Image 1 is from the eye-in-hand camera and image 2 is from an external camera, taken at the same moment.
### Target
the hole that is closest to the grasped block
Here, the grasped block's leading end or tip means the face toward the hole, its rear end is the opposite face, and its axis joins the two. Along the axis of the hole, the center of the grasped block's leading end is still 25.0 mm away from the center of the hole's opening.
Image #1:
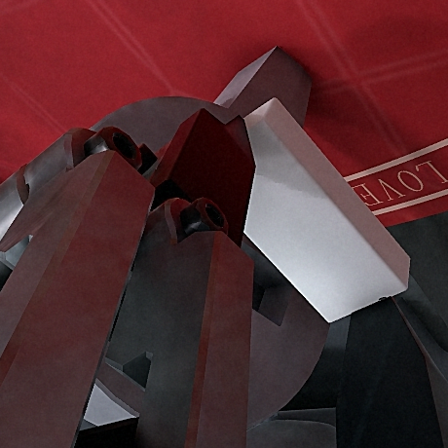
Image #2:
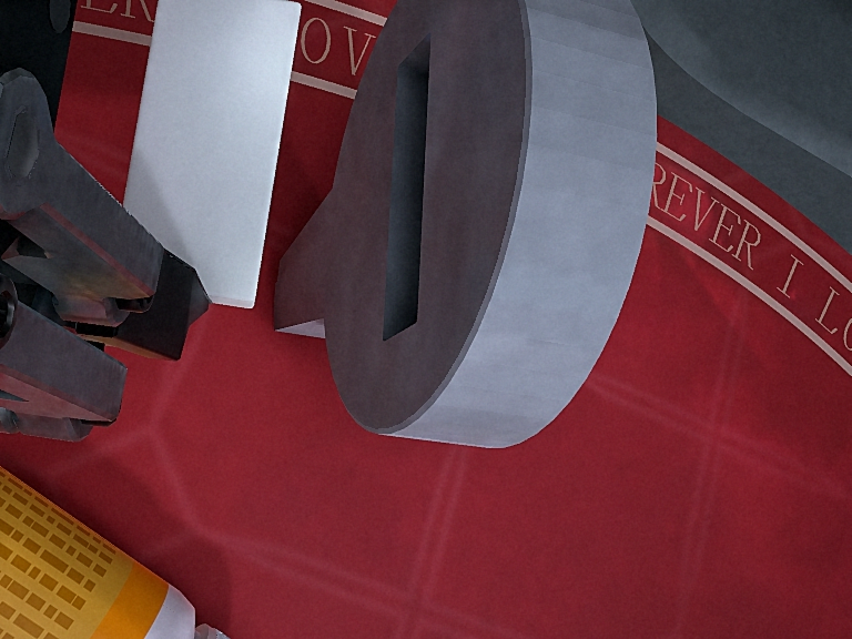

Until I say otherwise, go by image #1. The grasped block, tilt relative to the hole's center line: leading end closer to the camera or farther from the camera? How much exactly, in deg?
closer, 13.3°

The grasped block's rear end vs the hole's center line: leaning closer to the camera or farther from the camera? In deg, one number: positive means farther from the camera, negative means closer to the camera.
13.3

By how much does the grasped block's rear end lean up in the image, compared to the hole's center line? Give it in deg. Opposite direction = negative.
6.0

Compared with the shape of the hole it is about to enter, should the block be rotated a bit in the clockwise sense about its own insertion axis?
No

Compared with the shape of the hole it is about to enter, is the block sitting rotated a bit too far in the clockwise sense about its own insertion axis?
Yes

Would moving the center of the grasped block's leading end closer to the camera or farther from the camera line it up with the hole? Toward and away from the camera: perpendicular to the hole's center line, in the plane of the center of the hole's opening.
farther

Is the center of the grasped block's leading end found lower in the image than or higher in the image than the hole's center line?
lower

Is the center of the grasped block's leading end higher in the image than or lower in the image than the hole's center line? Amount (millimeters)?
lower, 1 mm
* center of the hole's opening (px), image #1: [215, 251]
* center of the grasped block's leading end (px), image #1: [266, 236]
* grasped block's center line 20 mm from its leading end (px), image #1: [334, 199]
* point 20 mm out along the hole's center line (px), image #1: [263, 232]
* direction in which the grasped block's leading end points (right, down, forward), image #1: [-0.77, 0.46, 0.44]
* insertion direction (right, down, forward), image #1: [-0.69, 0.33, 0.65]
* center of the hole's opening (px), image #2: [406, 185]
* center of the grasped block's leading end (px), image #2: [277, 157]
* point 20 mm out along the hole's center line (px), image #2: [299, 163]
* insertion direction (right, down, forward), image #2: [0.91, 0.15, 0.39]
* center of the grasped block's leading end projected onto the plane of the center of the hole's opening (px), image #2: [415, 187]
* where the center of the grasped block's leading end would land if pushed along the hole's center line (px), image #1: [204, 261]
